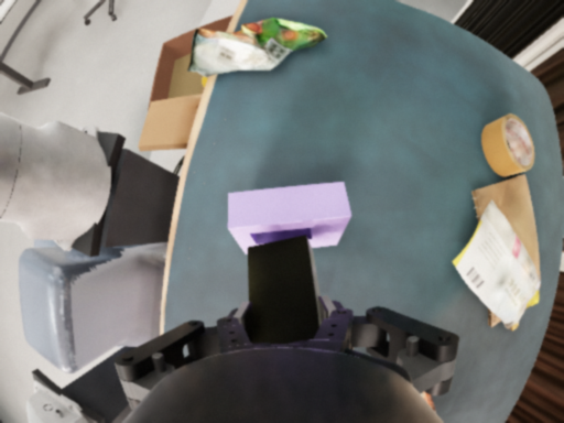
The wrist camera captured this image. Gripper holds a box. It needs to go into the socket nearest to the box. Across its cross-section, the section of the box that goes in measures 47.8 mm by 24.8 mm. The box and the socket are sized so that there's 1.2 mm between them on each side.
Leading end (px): (281, 248)
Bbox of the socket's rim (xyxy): [249, 227, 314, 244]
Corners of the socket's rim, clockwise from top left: (249, 233), (314, 227), (311, 238), (254, 244)
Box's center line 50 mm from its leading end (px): (285, 308)
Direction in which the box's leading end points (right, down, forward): [-0.07, -0.80, 0.59]
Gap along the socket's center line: 9.9 mm
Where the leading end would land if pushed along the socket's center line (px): (279, 236)
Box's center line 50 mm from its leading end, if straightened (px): (286, 310)
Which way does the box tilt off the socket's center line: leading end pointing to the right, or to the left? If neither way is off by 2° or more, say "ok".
ok
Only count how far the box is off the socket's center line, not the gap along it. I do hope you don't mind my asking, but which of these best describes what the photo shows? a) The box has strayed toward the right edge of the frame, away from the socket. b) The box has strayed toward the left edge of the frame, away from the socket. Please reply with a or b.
b
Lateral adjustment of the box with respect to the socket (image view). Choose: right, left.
Right
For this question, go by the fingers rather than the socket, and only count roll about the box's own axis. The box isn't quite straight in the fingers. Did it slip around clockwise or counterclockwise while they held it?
It slipped around counterclockwise, 14 degrees.
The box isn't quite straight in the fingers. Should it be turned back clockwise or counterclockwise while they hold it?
It should be turned back clockwise, 14 degrees.
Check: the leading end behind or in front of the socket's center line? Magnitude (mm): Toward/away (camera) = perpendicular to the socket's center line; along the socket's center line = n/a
Can't tell exactly from this view: probably between 5.0 mm in front and 7.0 mm behind. A closer look or another angle would help.
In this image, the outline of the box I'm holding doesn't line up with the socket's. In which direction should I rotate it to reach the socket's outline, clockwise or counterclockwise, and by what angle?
Clockwise, 14°.
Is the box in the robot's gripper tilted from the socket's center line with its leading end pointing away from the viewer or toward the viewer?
Away
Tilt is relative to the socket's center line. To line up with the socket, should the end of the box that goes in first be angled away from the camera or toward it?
toward
